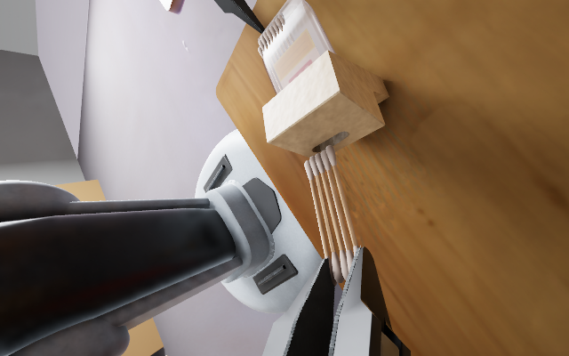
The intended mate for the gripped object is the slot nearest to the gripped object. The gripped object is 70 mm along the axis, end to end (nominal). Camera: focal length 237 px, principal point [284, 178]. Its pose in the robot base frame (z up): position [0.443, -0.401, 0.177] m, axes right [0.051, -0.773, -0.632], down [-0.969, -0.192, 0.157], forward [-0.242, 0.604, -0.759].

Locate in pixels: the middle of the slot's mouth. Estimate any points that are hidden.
[330, 142]
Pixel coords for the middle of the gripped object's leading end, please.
[318, 152]
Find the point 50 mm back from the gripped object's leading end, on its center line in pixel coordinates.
[338, 238]
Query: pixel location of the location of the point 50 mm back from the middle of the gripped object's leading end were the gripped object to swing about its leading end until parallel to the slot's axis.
[338, 240]
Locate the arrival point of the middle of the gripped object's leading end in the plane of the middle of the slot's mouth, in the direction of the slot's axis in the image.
[316, 146]
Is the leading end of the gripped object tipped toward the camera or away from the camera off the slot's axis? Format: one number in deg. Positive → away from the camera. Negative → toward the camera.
+6.9
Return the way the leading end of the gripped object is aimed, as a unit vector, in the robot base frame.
[0.72, 0.55, -0.42]
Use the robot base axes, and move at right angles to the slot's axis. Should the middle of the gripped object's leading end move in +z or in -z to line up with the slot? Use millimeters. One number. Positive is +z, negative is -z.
-4.1
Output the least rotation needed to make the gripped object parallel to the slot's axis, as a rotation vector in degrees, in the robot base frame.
[2, -5, -4]
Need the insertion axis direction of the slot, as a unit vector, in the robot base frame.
[0.79, 0.52, -0.34]
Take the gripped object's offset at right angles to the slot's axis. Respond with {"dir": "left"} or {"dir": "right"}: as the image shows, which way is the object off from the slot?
{"dir": "left"}
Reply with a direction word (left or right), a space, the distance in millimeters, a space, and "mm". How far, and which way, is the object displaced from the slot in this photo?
left 7.9 mm
